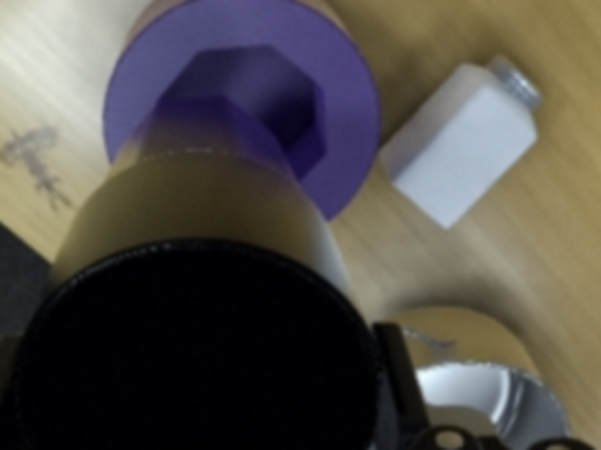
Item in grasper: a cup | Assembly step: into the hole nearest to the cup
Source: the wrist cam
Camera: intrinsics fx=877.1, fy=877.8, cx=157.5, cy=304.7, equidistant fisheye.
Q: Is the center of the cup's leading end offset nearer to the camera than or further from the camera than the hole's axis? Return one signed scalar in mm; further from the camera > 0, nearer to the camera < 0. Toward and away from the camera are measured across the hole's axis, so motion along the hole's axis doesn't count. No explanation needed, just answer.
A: 3
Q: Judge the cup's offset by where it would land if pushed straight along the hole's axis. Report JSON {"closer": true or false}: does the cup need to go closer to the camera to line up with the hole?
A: {"closer": true}
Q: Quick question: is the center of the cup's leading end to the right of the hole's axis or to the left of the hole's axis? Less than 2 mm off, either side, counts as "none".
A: left
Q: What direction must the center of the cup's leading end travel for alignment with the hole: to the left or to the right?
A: right
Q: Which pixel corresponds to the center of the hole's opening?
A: x=242, y=127
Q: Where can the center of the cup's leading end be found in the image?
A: x=199, y=169
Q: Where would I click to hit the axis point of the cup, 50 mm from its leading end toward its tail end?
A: x=199, y=236
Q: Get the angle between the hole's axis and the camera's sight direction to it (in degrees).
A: 20 degrees
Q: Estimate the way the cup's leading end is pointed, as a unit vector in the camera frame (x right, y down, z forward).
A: [0.04, -0.51, 0.86]
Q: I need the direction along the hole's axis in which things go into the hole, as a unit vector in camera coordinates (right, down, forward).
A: [0.06, -0.52, 0.85]
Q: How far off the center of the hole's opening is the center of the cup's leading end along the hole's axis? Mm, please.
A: 32 mm
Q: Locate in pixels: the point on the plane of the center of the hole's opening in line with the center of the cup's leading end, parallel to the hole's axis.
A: x=200, y=136
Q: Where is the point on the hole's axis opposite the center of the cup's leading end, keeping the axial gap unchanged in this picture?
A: x=245, y=160
